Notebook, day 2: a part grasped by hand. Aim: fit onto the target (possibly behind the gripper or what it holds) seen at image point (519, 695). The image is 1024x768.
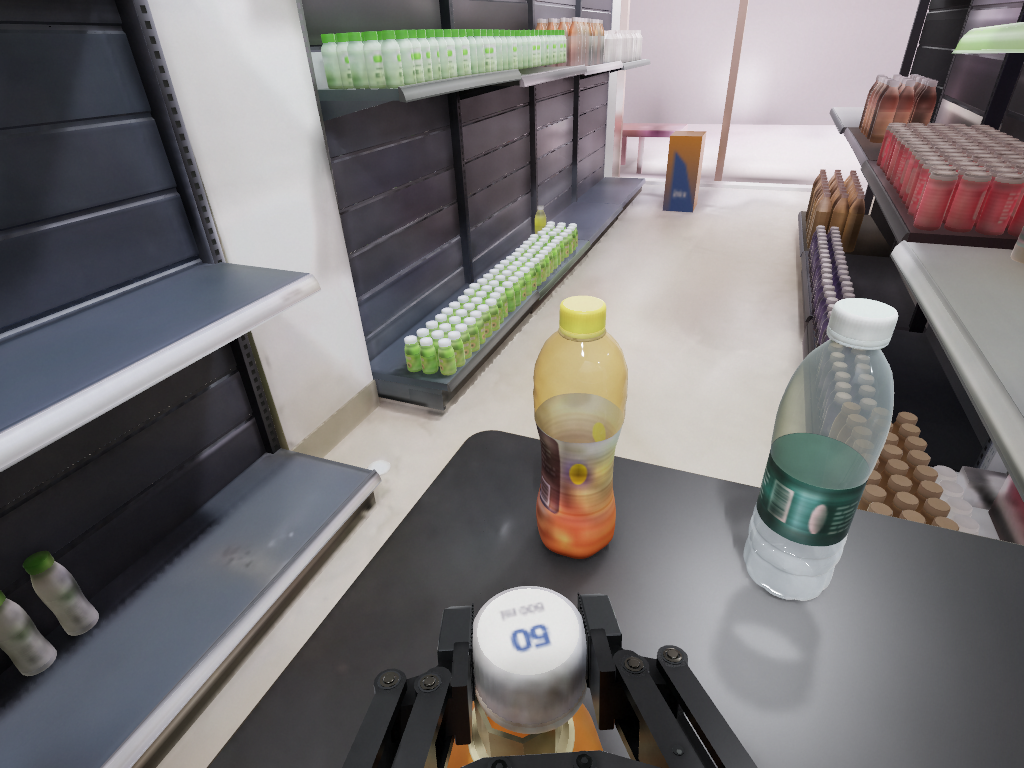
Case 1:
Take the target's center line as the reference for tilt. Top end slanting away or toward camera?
away
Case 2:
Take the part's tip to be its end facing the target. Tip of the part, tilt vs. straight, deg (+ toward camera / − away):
4°
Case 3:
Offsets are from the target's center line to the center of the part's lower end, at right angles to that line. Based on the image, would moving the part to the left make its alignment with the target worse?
No
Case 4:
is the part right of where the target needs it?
yes
